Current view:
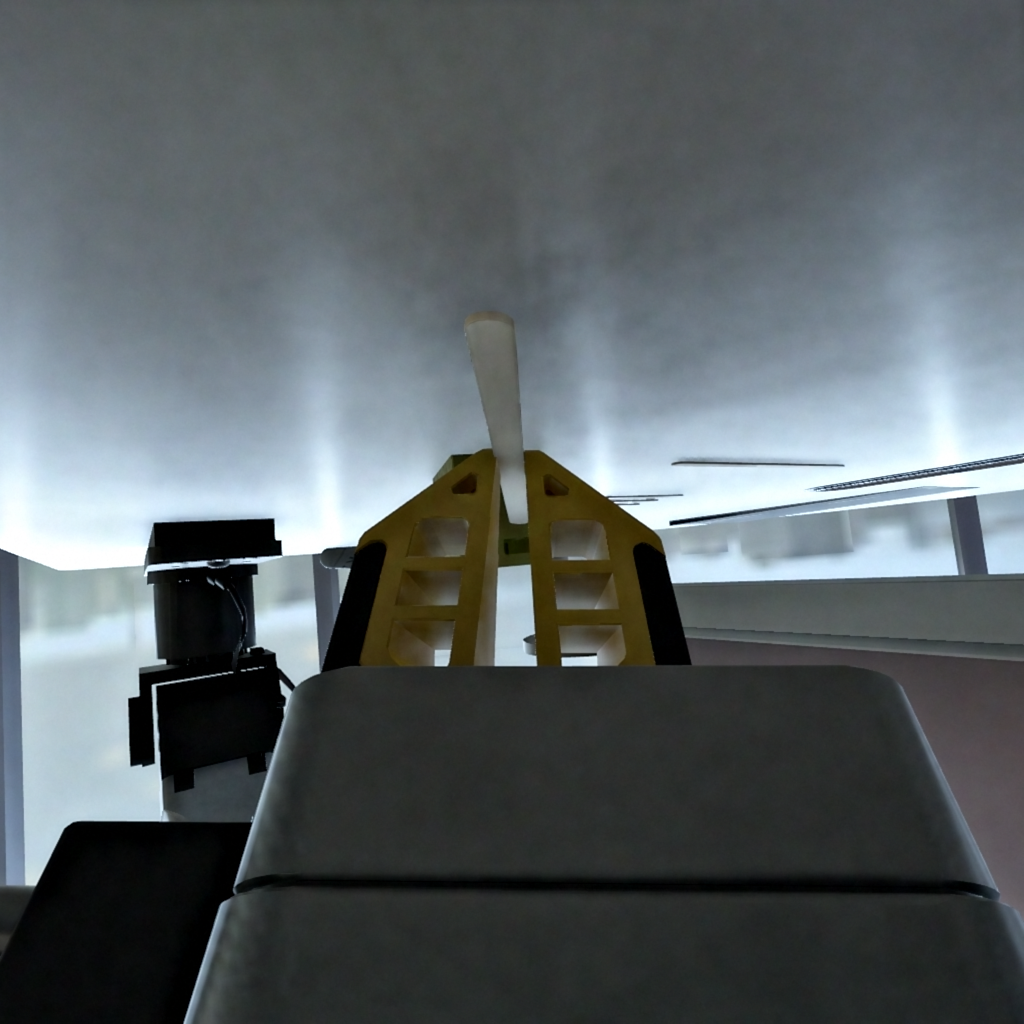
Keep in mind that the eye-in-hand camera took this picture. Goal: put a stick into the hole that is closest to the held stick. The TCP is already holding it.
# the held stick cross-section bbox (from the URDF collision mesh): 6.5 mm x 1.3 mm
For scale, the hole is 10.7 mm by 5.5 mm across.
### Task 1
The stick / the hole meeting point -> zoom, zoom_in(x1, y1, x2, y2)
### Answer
zoom_in(460, 460, 570, 570)
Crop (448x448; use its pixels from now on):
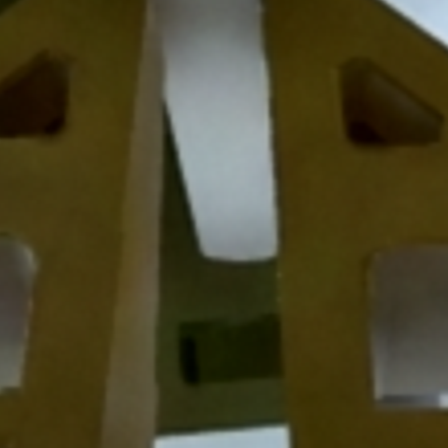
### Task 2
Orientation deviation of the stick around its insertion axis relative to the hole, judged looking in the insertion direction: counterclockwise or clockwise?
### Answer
clockwise
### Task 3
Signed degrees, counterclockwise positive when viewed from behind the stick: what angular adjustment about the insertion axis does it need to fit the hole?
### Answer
+6
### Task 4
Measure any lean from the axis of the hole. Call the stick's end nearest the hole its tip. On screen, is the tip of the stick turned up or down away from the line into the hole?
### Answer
down
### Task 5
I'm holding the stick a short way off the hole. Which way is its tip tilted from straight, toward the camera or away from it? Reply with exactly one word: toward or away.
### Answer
away
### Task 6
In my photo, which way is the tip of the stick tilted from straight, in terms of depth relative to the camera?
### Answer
Away from the camera
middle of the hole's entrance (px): (238, 349)
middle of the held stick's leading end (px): (240, 252)
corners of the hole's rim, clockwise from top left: (176, 322), (293, 312), (299, 375), (181, 385)
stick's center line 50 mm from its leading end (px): (220, 116)
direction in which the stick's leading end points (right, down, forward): [0.04, 0.20, 0.98]
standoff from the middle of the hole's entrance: 2.9 mm
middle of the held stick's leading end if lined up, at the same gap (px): (246, 347)
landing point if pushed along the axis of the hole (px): (232, 255)
